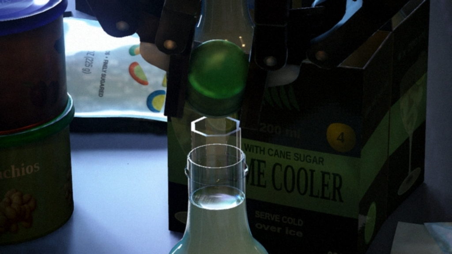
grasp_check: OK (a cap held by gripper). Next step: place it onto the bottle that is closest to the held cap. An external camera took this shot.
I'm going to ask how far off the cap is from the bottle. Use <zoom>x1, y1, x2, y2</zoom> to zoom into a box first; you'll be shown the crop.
<zoom>110, 0, 270, 160</zoom>
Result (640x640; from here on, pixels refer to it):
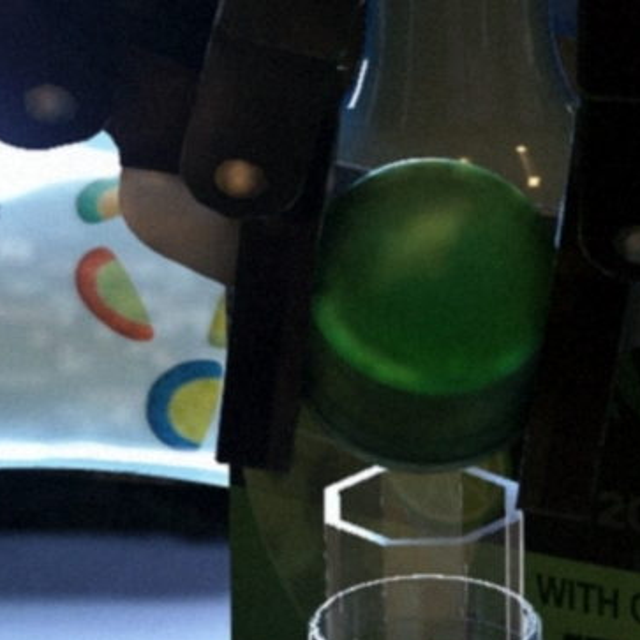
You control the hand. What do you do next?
Tilt the cap's top 3.7° to the left and 42.4° away from the viewer, pivoting on its leading end. Then slide it straight on.
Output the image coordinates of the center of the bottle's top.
[422, 503]
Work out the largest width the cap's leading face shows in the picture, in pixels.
263
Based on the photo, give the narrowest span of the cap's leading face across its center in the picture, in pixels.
238
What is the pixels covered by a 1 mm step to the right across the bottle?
10.2
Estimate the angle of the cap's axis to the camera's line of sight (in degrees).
24.4
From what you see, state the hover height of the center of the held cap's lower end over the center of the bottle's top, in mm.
16
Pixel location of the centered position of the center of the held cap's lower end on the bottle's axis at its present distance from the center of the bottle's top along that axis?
[420, 356]
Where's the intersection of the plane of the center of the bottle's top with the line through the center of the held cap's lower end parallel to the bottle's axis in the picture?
[424, 503]
